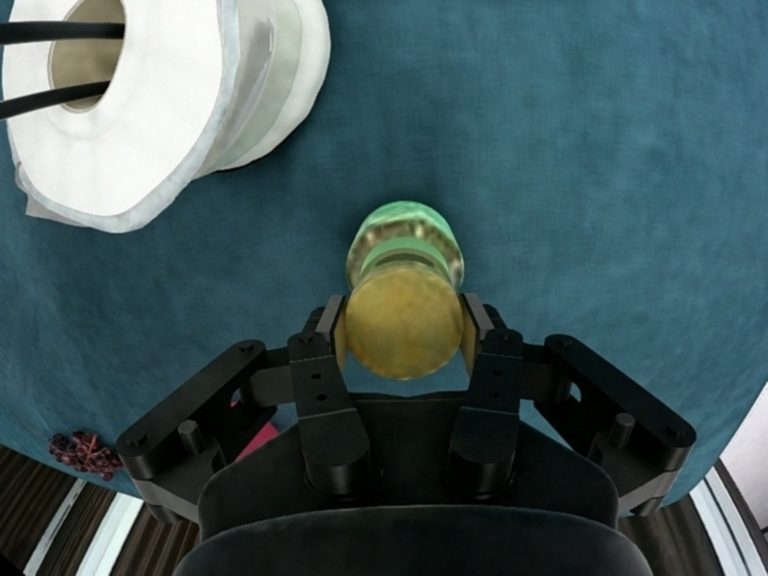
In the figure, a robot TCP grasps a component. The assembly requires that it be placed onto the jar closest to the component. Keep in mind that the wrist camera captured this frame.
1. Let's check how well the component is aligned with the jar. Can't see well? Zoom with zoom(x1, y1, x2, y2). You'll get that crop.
zoom(310, 210, 500, 400)
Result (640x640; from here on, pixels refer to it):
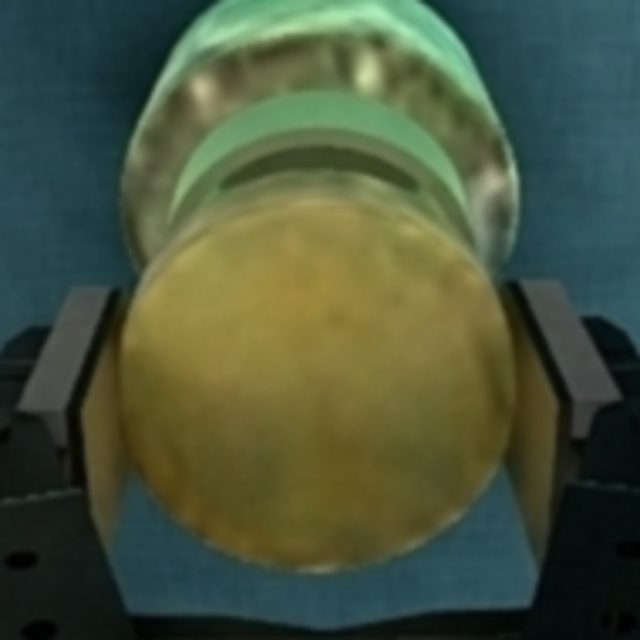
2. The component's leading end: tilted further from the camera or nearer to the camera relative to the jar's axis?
further
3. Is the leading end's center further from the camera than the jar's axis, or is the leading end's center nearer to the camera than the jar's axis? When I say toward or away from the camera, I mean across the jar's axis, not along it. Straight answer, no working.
further
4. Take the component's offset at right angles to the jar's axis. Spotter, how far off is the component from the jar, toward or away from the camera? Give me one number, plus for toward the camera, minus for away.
-3.5 mm
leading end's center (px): [315, 352]
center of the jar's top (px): [319, 274]
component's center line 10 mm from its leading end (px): [315, 383]
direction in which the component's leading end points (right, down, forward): [0.04, -0.31, 0.95]
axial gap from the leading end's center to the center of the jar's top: 13.9 mm
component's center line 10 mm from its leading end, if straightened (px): [314, 397]
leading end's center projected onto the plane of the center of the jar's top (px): [315, 296]
